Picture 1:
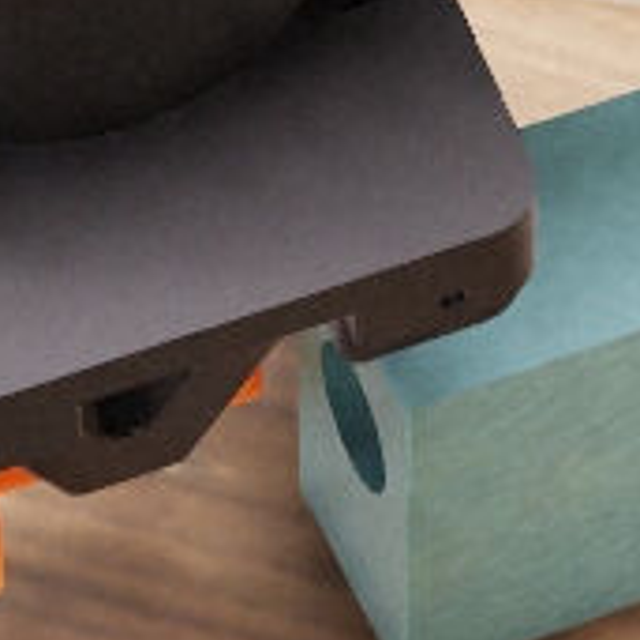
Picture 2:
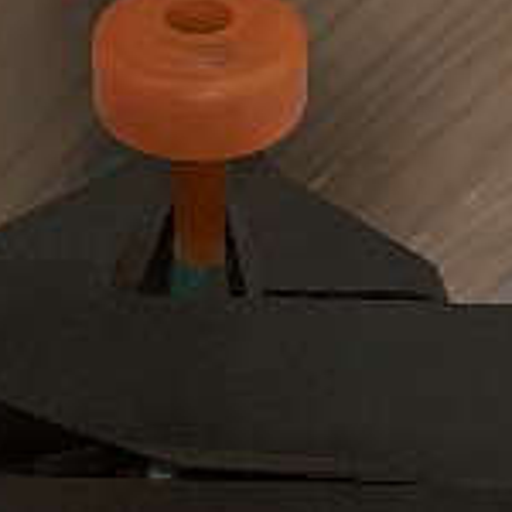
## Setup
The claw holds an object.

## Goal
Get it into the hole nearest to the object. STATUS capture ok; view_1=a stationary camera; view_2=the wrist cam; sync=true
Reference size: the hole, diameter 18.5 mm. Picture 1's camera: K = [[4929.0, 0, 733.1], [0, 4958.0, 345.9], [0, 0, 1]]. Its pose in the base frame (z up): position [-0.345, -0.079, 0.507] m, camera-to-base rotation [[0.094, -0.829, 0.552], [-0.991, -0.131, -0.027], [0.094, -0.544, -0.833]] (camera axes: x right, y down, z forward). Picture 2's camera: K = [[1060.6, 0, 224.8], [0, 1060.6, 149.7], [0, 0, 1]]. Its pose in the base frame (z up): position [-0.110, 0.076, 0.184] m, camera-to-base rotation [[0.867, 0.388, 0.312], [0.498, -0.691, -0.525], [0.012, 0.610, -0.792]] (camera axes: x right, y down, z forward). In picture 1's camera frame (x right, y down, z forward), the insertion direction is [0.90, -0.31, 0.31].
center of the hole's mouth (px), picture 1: (352, 417)
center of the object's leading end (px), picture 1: (248, 355)
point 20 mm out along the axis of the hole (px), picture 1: (187, 474)
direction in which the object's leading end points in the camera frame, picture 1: [0.90, -0.28, 0.32]
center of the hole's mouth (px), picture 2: (160, 264)
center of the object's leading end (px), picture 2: (203, 249)
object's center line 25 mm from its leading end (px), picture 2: (201, 142)
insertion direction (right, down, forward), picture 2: [0.02, 0.79, 0.61]
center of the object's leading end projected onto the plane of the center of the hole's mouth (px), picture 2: (204, 285)
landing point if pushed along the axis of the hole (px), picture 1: (324, 329)

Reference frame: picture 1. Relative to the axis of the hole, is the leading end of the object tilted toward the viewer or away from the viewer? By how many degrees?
1° away

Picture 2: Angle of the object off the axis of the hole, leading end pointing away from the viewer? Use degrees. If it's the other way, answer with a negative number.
+2

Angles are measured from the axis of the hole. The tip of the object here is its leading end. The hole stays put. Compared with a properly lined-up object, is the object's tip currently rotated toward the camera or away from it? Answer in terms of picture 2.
The tip is rotated 2° away from the camera.
